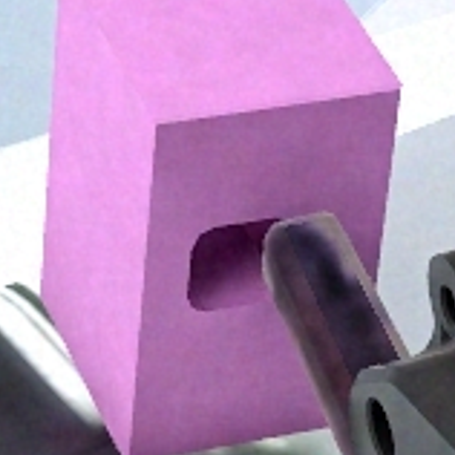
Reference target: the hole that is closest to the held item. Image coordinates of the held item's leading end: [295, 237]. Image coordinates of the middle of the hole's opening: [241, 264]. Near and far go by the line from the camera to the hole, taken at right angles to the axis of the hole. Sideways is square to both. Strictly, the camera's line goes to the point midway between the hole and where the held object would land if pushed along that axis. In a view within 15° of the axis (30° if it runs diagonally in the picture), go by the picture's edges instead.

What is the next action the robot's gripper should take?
Tilt the held item's back end 4° to the right and 9° nearer to the camera, pivoting on its leading end. Twist it 6° clockwise, as seen from its back end. Move the held item 8.2 mm to the left and 5.7 mm further from the camera. Then push it straight in.
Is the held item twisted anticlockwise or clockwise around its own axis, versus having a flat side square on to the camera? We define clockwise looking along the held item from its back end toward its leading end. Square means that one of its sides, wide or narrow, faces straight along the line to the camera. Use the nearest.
clockwise
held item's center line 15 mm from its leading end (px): [334, 318]
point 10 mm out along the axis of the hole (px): [267, 308]
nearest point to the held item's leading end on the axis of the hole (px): [259, 295]
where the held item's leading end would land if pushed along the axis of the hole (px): [277, 207]
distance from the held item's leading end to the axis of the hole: 10.0 mm
